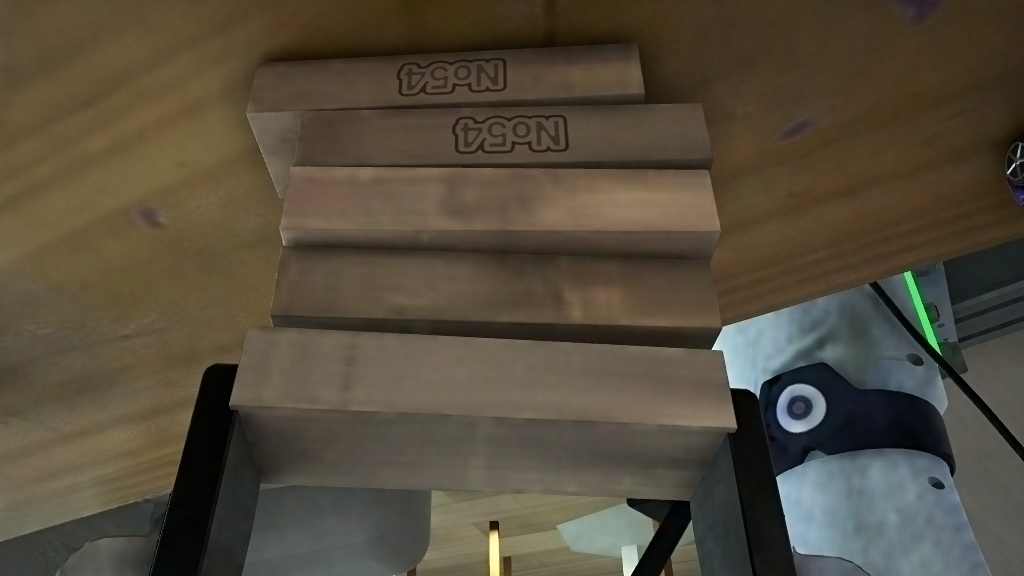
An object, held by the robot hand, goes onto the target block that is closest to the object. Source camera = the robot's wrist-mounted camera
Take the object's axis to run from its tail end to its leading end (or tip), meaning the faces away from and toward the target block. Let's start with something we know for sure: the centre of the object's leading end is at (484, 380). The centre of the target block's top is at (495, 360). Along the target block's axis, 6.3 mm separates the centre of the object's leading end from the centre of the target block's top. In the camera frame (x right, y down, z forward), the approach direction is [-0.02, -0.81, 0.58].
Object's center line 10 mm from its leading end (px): (483, 432)

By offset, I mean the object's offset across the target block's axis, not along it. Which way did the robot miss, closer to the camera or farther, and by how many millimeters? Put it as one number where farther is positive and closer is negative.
-4.0 mm

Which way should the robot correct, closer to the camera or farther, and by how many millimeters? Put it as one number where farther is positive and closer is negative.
+4.0 mm
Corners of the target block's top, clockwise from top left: (267, 314), (725, 327), (688, 399), (286, 390)

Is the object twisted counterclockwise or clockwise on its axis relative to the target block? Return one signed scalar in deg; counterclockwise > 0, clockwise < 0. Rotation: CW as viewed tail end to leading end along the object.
-1

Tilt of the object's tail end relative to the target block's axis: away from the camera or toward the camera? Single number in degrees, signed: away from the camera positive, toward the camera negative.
-4

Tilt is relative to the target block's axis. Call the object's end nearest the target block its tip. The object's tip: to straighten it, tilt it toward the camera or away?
Toward, by 4°.
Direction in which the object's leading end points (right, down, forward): [0.00, -0.77, 0.64]
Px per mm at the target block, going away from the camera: 2.9
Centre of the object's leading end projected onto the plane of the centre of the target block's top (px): (484, 348)

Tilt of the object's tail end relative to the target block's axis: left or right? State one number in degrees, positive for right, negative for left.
-1
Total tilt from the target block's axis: 4 deg
